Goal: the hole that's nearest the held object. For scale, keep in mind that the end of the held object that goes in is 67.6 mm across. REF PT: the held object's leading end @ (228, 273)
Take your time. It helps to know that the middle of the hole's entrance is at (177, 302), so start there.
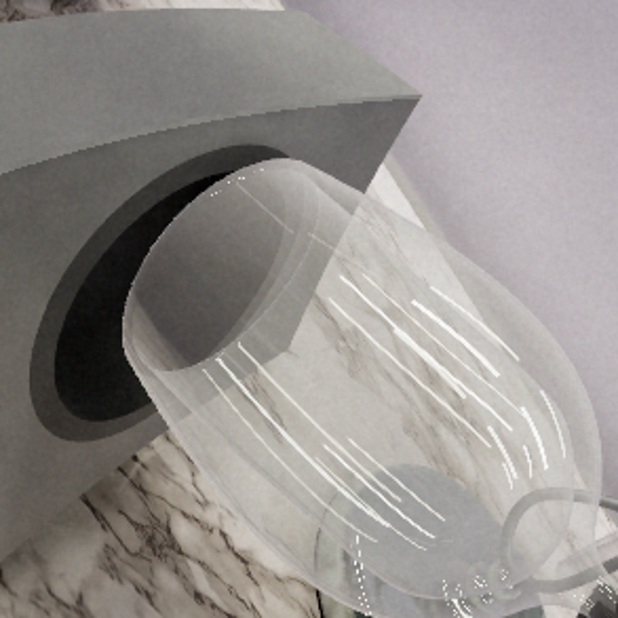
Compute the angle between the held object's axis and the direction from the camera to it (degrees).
59.1
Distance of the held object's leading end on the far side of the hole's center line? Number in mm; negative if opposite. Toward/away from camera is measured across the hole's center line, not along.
-3.8
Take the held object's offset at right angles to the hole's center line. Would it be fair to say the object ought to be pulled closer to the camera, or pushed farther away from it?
pushed
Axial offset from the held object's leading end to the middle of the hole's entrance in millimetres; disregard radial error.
7.0 mm
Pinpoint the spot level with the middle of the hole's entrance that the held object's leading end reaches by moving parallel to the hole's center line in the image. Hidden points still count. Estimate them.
(209, 255)
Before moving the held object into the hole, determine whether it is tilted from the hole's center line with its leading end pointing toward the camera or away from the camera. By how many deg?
3.5° away
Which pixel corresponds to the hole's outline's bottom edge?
(85, 420)
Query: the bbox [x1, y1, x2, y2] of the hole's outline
[54, 171, 285, 420]
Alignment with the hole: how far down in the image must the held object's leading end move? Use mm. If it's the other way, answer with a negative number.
12.9
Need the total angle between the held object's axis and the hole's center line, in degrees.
3.5
